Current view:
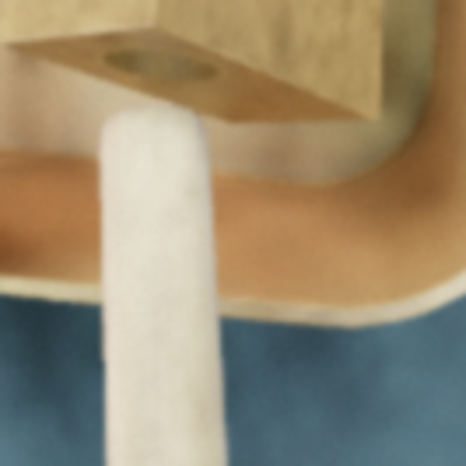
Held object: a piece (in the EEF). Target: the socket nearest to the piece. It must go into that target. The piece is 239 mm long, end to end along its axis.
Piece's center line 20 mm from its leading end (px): (157, 256)
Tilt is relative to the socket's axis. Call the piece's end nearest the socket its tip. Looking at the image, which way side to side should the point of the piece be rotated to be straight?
Right
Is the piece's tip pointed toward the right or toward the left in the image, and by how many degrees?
Toward the left, 9°
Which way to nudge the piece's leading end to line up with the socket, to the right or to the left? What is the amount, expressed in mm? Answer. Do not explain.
0.5 mm right
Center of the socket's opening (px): (161, 66)
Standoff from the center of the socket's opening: 6.3 mm
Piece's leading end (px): (153, 108)
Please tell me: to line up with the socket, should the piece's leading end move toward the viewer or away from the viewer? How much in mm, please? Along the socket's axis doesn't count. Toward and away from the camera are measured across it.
Can't tell exactly from this view: somewhere between 6.0 mm toward and 5.0 mm away. A closer look or another angle would help.
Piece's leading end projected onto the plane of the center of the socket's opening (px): (158, 66)
